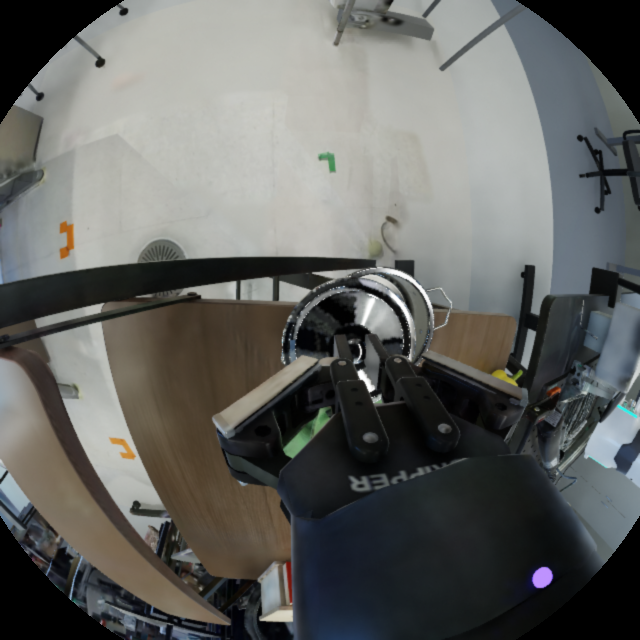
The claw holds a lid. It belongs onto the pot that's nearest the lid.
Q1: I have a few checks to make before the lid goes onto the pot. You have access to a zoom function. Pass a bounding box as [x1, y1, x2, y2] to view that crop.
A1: [180, 160, 500, 480]
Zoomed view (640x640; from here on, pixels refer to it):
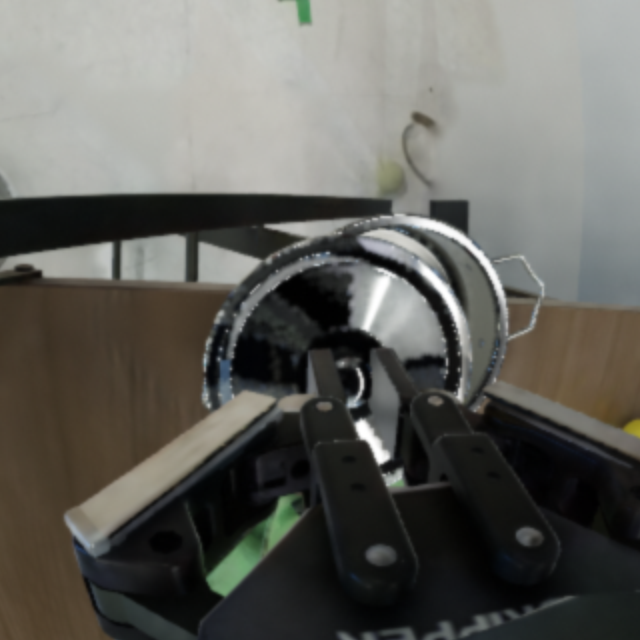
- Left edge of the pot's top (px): (262, 355)
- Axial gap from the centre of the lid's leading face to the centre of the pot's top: 5.2 mm
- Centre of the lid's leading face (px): (343, 374)
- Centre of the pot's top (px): (396, 347)
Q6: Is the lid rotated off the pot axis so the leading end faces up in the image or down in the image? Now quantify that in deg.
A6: Down, 6 deg
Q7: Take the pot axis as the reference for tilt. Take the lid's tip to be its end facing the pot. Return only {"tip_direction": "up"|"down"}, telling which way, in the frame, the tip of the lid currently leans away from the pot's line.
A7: {"tip_direction": "down"}
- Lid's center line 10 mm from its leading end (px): (349, 382)
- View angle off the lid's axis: 21 deg
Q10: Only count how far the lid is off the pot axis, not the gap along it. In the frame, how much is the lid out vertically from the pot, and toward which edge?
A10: 6.9 mm, toward the bottom edge
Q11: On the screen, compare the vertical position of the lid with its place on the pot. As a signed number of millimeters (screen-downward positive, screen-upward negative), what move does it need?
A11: -6.9 mm
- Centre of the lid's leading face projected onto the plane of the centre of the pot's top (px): (339, 368)
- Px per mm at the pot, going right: 2.5
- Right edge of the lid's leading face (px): (451, 367)
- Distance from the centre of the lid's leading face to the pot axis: 23.0 mm
